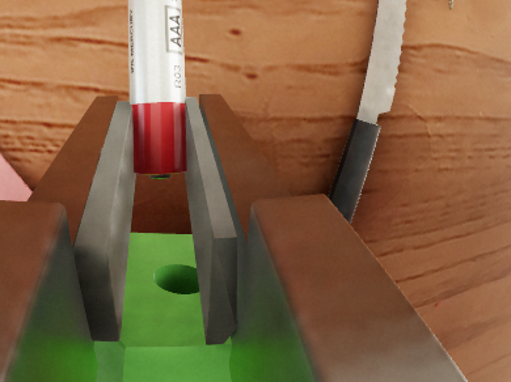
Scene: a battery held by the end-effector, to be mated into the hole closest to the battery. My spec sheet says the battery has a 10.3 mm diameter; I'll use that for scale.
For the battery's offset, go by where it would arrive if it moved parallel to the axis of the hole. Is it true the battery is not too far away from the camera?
Yes
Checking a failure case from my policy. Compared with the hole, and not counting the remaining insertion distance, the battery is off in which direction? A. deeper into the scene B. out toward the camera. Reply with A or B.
B
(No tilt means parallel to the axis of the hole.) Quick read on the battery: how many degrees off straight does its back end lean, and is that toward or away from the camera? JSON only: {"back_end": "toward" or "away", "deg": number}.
{"back_end": "away", "deg": 13}
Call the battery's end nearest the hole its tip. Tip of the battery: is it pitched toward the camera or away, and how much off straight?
Toward, 13°
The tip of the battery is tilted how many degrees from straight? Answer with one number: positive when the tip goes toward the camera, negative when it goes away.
+13°
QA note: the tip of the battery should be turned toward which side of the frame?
Left
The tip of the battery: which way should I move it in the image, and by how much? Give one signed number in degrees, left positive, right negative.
8°
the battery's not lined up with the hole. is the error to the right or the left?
to the left
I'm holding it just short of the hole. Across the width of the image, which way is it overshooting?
To the left.
